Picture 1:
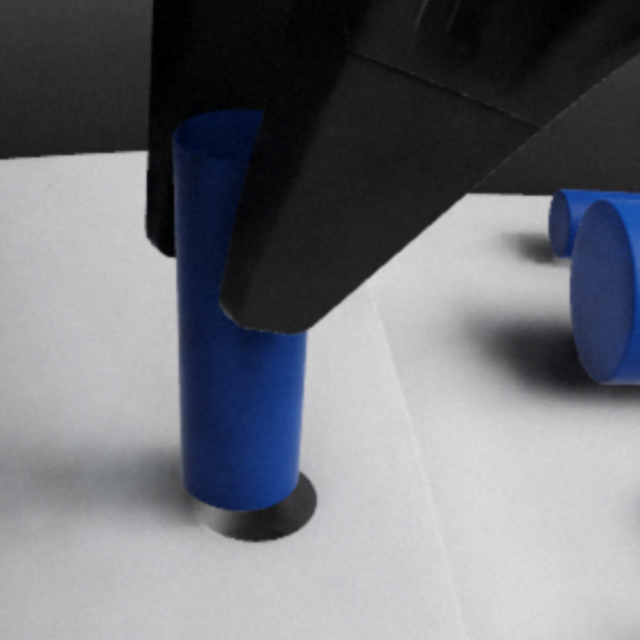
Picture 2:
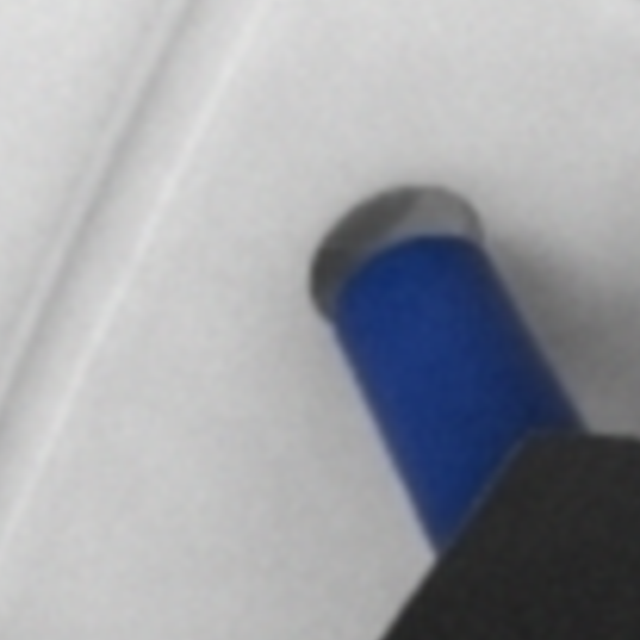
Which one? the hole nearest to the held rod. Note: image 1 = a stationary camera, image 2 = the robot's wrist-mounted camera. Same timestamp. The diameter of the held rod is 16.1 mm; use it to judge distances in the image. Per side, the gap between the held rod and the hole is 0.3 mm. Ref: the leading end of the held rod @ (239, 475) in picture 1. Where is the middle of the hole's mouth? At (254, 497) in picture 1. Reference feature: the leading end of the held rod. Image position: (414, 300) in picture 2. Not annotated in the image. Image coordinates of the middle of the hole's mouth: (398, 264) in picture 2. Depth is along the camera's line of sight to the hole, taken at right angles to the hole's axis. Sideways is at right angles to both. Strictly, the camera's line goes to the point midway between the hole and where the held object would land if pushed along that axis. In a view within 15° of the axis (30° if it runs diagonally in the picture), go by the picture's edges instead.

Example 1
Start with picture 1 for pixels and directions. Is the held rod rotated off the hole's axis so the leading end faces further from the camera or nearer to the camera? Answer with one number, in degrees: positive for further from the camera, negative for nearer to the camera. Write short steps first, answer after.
Leading end at (239, 475)
30 mm back along its center line: (243, 280)
If it were straight, that would be at (239, 285)
The difference has a component of 5.5 px further from the camera
At about 4.26 px/mm, that's 5.5 / 4.26 = 1.3 mm
Its rear end leans asin(1.3 / 30) = 2° that way, so its leading end points nearer to the camera
Answer: -2

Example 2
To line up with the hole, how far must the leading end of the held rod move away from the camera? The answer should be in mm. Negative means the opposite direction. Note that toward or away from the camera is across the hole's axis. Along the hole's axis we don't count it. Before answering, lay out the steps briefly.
Picture 1: leading end at (239, 475), hole at (254, 497)
Picture 2: leading end at (414, 300), hole at (398, 264)
Let g be the gap along the axis, d the offset away from picture 1's camera, and s the offset to the right in picture 1
s ≈ -2.1 mm
In picture 1 it looks 3.0 mm out along the axis: 0.74 g + 0.67 d + 0.01 s = 3.0
In picture 2 it looks -0.4 mm across the axis (right is positive): -0.84 d - 0.55 s = -0.4
Solving: g = 2.4 mm, d = 1.9 mm
Answer: -1.9
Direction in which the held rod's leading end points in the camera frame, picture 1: [0.04, 0.77, 0.64]
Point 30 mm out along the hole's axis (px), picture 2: (534, 491)
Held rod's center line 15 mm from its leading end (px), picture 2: (472, 412)
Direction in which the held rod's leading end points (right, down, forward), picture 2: [-0.37, -0.68, 0.64]
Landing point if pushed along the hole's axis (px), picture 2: (405, 285)
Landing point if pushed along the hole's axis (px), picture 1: (239, 487)

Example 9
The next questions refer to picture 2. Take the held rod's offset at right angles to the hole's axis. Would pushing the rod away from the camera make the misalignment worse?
Yes

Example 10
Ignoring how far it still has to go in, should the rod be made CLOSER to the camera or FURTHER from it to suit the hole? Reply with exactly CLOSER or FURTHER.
CLOSER
